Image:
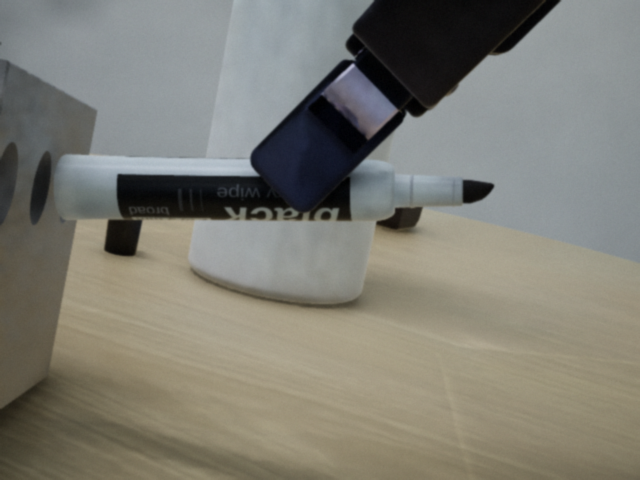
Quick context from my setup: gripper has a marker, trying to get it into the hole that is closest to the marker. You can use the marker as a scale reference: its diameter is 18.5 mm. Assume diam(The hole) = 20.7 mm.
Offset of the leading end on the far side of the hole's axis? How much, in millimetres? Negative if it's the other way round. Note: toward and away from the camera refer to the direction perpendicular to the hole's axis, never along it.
+9

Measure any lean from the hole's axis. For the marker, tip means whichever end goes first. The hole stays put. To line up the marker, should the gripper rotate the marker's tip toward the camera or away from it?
Rotate the tip 10° toward the camera.

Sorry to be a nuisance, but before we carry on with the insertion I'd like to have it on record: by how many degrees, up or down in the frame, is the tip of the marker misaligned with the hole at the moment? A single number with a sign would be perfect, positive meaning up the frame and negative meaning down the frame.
-10°

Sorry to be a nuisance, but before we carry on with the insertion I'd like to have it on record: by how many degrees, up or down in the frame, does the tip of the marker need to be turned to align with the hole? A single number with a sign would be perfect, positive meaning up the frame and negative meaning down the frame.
+10°
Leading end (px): (64, 187)
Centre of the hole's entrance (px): (40, 188)
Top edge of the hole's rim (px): (48, 151)
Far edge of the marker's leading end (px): (75, 188)
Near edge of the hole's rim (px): (32, 186)
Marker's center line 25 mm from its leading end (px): (151, 188)
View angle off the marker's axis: 70°
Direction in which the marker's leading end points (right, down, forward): [-0.99, -0.02, 0.13]
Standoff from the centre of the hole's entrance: 5 mm
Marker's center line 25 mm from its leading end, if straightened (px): (152, 204)
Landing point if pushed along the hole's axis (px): (48, 184)
